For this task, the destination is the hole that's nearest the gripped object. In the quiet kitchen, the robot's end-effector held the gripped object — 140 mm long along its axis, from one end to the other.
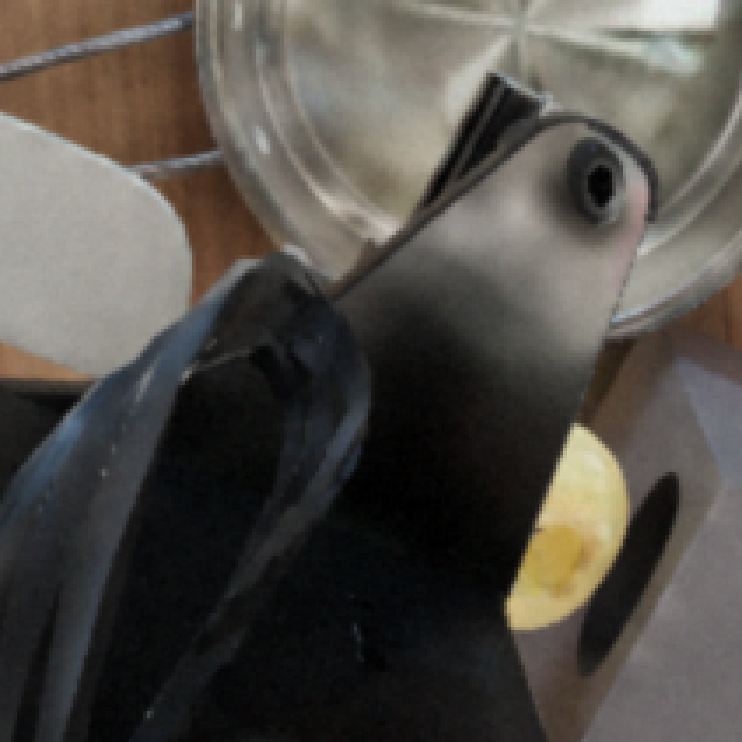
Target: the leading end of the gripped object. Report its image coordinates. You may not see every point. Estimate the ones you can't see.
(609,558)
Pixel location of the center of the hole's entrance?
(627,572)
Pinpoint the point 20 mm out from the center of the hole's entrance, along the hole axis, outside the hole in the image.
(487,504)
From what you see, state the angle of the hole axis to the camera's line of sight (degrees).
74
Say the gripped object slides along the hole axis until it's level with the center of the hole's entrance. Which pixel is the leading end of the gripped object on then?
(630,568)
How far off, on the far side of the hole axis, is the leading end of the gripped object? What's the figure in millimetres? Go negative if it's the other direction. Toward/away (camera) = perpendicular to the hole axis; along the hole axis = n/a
-0.4
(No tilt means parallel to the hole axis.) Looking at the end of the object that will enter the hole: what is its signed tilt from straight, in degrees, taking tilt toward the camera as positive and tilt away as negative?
-7°
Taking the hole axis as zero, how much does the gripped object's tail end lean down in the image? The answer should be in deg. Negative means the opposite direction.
1
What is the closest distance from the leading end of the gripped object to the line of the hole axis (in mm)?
0.7
